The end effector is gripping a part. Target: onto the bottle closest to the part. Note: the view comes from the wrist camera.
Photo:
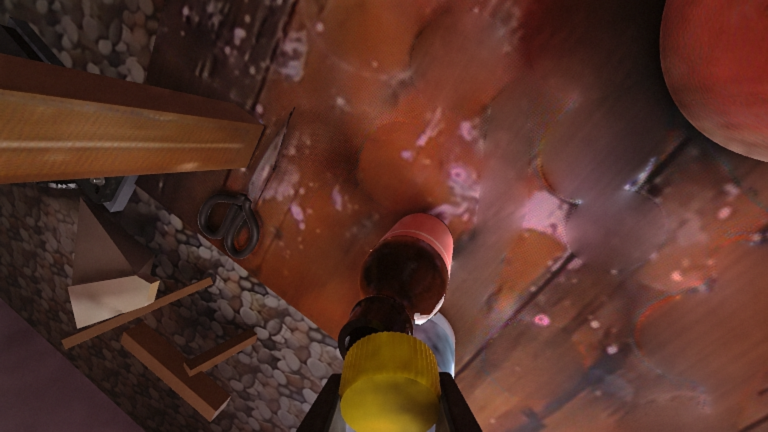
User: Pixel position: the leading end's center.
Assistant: (390,366)

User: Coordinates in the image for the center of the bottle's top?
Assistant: (369,349)

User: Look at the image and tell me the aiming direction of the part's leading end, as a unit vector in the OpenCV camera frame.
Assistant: [0.03, -0.38, 0.93]

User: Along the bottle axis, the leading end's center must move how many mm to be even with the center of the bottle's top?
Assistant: 5.3 mm

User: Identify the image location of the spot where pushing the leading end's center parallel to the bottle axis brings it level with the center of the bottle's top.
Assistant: (394,355)

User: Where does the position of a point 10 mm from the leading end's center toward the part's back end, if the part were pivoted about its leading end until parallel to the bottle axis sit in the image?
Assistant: (381,391)

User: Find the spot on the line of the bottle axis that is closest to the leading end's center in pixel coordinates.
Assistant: (364,360)

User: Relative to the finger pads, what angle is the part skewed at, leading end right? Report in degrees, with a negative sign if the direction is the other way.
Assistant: 0.1

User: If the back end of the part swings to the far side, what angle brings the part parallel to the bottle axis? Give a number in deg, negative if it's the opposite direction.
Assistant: -4.2

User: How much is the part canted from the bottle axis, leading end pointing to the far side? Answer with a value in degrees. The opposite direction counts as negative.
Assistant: -4.2

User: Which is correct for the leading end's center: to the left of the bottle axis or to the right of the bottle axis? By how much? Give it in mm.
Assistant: Right, 8.9 mm

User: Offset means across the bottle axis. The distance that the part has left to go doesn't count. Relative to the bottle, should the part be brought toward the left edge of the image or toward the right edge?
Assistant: It should be brought toward the left edge.

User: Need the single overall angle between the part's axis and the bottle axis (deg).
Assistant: 17.1°
